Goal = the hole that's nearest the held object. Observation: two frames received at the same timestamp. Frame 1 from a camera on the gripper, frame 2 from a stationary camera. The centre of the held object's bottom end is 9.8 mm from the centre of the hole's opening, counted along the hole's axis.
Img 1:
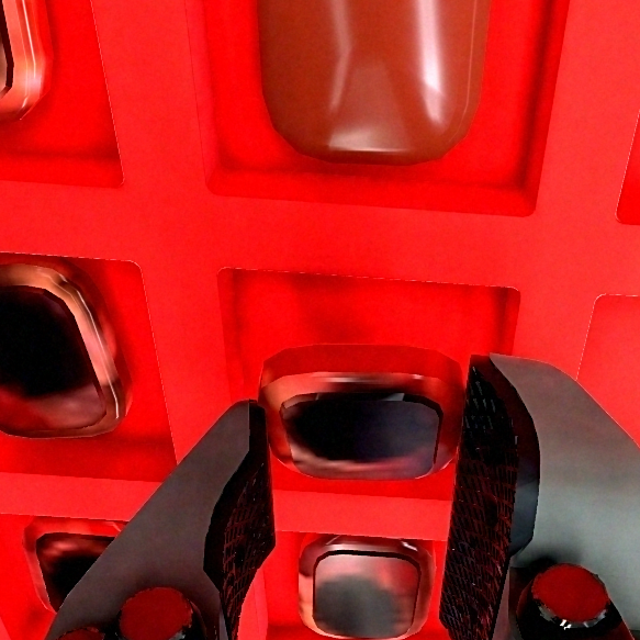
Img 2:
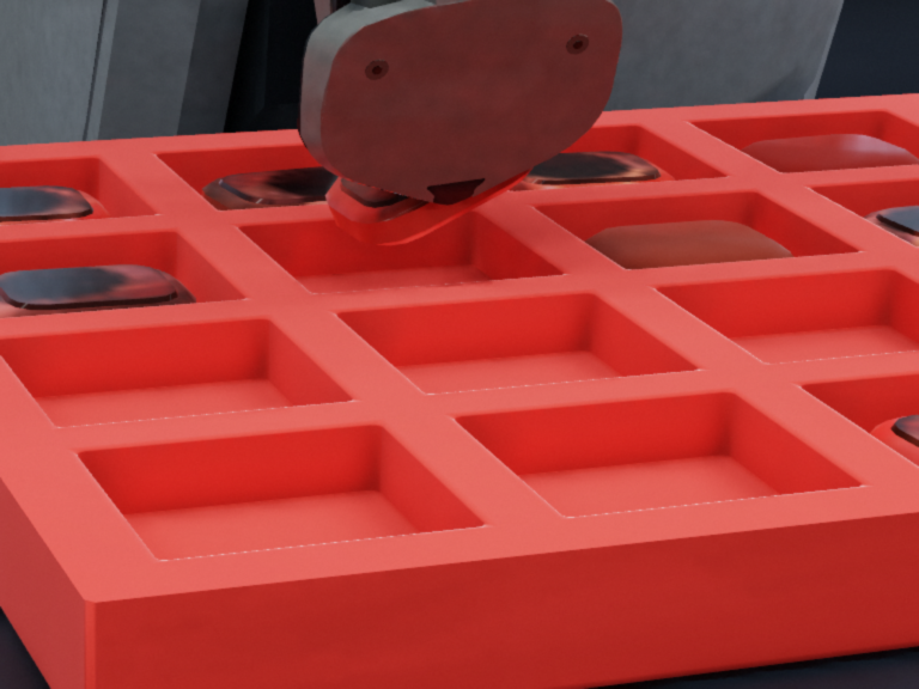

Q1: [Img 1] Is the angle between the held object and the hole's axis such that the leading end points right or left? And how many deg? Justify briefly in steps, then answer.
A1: Leading end at [363, 393]
10 mm back along its center line: [362, 447]
If it were straight, that would be at [361, 431]
The difference has a component of 1.9 px right
At about 6.12 px/mm, that's 1.9 / 6.12 = 0.3 mm
Its tail end leans asin(0.3 / 10) = 2° that way, so its leading end points left
=> 2 deg left

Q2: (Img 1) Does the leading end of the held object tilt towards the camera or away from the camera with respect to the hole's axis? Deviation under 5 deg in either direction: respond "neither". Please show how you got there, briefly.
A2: Leading end at [363, 393]
10 mm back along its center line: [362, 447]
If it were straight, that would be at [361, 431]
The difference has a component of 18.9 px away from the camera
At about 4.61 px/mm, that's 18.9 / 4.61 = 4.1 mm
Its tail end leans asin(4.1 / 10) = 24° that way, so its leading end points towards the camera
=> towards

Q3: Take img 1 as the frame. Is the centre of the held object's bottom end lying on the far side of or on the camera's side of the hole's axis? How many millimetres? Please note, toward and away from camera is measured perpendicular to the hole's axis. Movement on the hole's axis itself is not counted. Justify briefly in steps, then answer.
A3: Img 1: leading end at [363, 393], hole at [366, 399]
Img 2: leading end at [440, 197], hole at [397, 248]
Let g be the gap along the axis, d the offset away from img 1's camera, and s the offset to the right in img 1
s ≈ -0.6 mm
In img 1 it looks -0.9 mm out along the axis: 0.62 g + 0.79 d = -0.9
In img 2 it looks 10.4 mm out along the axis: 0.97 g - 0.09 d - 0.24 s = 10.4
Solving: g = 9.8 mm, d = -8.8 mm
=> 8.8 mm to the camera's side
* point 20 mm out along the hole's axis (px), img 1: [362, 472]
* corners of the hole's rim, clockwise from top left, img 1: [215, 268], [527, 282], [486, 503], [239, 492]
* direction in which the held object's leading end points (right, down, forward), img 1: [0.01, -0.89, 0.46]
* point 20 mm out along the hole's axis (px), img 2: [400, 149]
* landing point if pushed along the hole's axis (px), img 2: [439, 245]
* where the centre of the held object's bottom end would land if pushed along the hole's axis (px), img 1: [365, 360]
